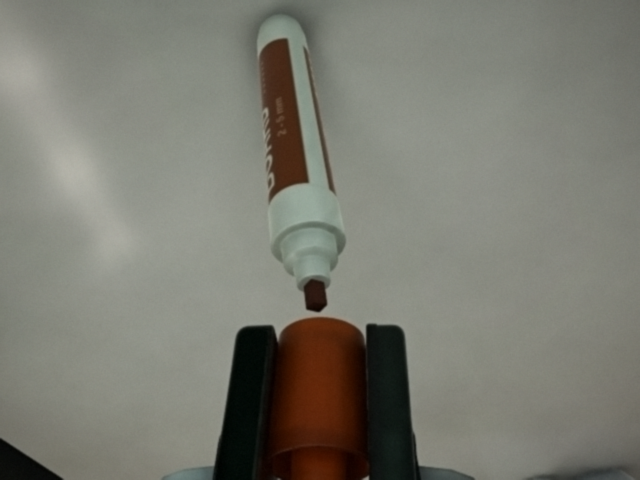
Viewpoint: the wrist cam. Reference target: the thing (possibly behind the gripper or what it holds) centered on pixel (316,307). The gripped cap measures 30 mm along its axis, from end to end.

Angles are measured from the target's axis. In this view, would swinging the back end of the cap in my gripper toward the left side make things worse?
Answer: Yes
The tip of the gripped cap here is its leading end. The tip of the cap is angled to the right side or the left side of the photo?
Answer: It is angled to the right side.
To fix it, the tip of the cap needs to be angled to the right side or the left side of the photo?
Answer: It needs to be angled to the left side.
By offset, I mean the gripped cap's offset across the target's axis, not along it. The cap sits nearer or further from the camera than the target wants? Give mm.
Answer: Further, 2.0 mm.
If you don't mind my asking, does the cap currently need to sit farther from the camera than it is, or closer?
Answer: closer
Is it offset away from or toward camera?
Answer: Away
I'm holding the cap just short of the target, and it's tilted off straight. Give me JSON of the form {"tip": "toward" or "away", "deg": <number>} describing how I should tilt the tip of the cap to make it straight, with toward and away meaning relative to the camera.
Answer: {"tip": "toward", "deg": 4}
